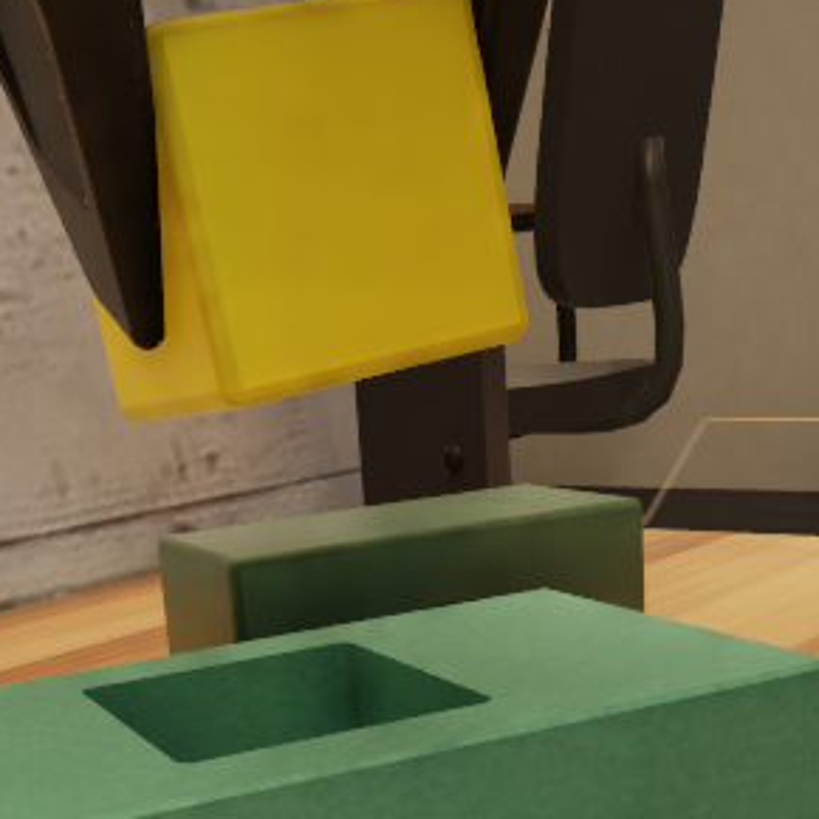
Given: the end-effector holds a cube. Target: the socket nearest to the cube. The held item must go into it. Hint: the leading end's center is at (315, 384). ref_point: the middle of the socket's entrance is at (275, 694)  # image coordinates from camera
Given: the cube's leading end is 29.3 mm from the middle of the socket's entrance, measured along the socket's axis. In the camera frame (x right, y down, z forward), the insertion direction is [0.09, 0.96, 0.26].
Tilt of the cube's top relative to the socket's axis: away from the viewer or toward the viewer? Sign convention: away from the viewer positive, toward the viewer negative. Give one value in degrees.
1.5

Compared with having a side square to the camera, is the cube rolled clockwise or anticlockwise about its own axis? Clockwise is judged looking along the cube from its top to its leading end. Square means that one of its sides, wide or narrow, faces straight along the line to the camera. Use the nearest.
anticlockwise

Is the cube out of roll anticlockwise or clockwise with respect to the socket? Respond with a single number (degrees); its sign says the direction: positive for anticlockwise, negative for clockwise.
0.5

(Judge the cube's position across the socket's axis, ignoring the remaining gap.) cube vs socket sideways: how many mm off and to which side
6.3 mm, right

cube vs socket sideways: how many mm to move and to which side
6.3 mm, left

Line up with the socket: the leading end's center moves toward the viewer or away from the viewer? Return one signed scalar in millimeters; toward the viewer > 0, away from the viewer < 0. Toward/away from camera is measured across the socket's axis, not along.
-2.7

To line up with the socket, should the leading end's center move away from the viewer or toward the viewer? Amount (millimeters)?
away, 2.7 mm
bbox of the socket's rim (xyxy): [78, 641, 497, 765]
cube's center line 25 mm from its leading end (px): (253, 96)
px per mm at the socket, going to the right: 10.3
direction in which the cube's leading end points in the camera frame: [0.22, 0.95, 0.23]
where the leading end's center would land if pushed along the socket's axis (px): (340, 696)
